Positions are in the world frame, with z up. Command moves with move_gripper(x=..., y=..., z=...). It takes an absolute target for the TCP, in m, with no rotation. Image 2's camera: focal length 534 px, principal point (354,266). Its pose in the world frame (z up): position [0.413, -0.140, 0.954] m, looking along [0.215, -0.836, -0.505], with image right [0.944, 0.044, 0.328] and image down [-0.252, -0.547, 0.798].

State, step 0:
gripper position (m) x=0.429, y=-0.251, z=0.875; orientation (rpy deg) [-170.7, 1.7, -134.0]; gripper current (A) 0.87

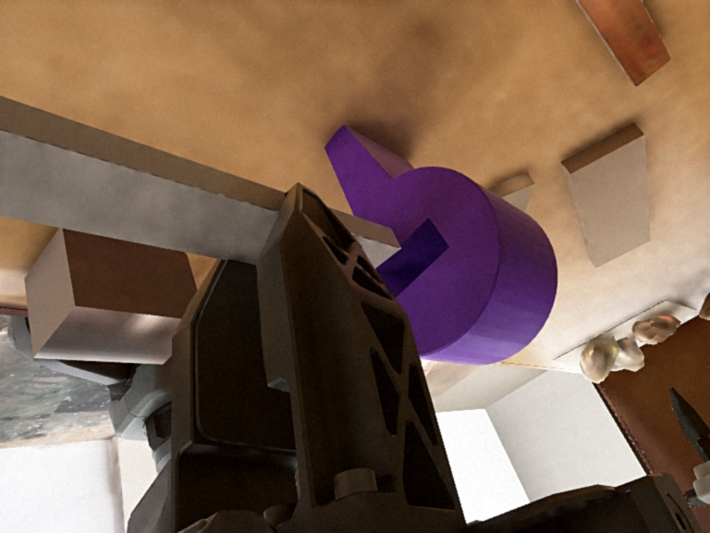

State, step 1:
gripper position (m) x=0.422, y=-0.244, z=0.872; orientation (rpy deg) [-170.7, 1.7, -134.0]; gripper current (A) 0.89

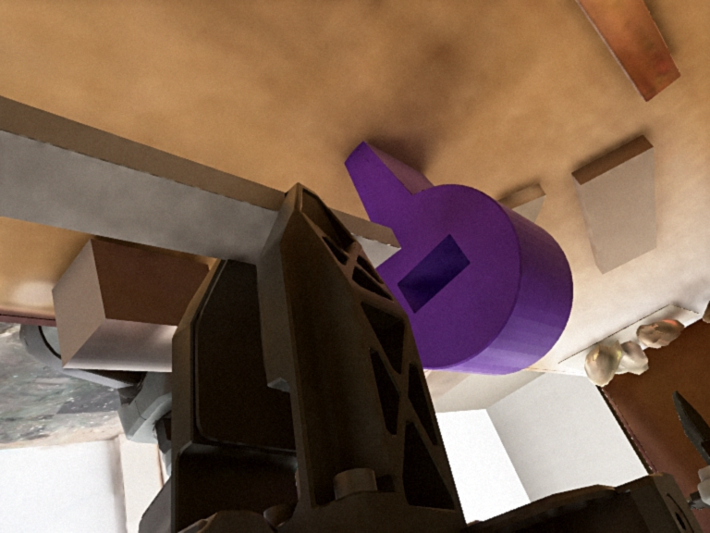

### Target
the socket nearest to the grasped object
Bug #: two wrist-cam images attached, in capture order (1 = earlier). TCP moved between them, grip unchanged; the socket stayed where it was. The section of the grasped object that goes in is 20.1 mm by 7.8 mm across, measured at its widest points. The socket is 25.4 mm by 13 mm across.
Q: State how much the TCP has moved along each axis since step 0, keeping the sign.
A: x=-0.007, y=0.007, z=-0.003
